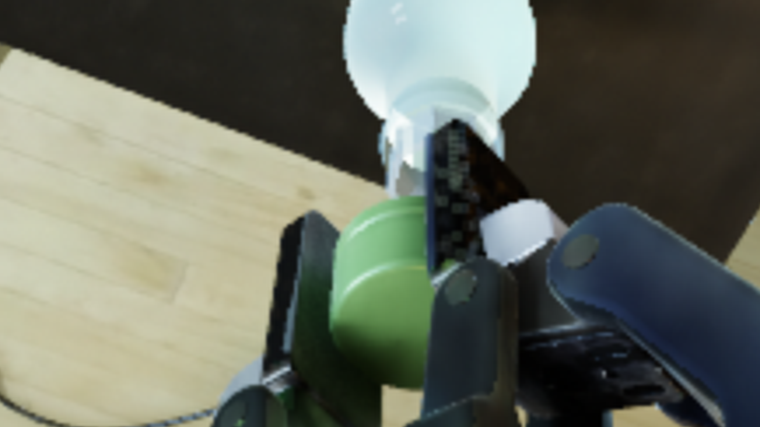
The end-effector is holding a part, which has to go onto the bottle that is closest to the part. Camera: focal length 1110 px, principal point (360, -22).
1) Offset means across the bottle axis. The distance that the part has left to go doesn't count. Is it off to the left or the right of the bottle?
left
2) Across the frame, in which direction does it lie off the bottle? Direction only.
left
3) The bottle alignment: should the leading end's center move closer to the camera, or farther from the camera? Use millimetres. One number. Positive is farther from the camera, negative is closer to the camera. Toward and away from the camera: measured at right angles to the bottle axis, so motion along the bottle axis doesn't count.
5.4
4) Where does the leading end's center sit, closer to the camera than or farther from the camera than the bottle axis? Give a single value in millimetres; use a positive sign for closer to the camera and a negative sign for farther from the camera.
5.4
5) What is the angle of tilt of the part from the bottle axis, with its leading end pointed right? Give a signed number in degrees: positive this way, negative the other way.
-0.7
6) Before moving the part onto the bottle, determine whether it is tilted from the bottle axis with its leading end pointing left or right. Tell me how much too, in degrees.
0.7 degrees left
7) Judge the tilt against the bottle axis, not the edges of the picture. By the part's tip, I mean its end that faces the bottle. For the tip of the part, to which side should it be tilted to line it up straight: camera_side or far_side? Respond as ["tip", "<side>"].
["tip", "far_side"]
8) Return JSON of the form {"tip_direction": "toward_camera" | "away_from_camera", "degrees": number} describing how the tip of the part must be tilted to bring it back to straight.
{"tip_direction": "away_from_camera", "degrees": 5.9}
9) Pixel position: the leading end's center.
(417, 261)
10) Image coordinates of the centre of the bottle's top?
(443, 184)
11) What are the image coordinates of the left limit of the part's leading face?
(335, 260)
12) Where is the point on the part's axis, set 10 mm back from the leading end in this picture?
(417, 303)
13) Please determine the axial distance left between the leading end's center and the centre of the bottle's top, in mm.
33.3
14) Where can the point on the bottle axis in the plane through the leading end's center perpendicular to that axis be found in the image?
(445, 288)
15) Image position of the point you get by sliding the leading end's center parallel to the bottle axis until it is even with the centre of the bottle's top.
(418, 160)
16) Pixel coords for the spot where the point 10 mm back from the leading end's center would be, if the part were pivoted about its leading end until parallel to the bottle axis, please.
(416, 298)
